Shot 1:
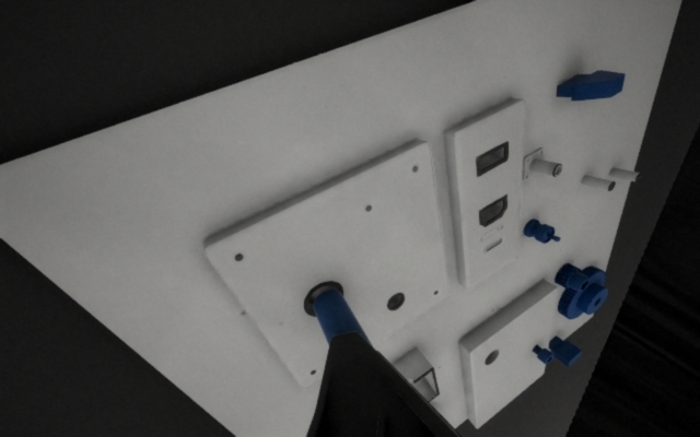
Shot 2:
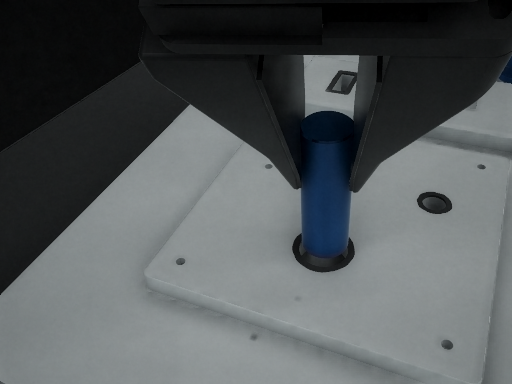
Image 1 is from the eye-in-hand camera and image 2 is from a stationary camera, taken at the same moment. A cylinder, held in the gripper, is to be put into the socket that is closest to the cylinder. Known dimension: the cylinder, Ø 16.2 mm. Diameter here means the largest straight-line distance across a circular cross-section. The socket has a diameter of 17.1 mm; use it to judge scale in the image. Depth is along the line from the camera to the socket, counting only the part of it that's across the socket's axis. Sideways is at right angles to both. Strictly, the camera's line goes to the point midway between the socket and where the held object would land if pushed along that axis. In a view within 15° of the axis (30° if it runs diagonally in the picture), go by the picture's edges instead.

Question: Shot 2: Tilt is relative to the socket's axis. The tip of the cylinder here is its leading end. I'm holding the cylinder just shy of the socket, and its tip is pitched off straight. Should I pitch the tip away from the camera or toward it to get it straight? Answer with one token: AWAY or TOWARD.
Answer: TOWARD
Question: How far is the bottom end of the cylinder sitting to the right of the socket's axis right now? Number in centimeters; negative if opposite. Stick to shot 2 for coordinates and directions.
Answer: 0.0
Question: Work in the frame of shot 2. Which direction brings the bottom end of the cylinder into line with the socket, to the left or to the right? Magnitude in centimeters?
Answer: 0.0 cm
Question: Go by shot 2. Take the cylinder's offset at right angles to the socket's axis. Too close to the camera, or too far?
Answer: Too far.
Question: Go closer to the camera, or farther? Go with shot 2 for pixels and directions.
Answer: Closer.
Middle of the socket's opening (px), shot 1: (324, 299)
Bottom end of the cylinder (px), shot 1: (327, 301)
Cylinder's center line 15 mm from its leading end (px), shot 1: (338, 322)
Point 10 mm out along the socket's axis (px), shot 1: (331, 312)
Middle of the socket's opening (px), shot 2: (323, 248)
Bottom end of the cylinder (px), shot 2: (324, 241)
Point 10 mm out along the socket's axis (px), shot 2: (324, 228)
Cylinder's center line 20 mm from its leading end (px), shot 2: (325, 200)
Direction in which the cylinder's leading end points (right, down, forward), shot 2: [0.08, 0.73, 0.68]
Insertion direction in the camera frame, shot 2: [0.06, 0.76, 0.64]
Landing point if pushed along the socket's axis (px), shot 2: (324, 246)
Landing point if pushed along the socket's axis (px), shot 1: (326, 298)
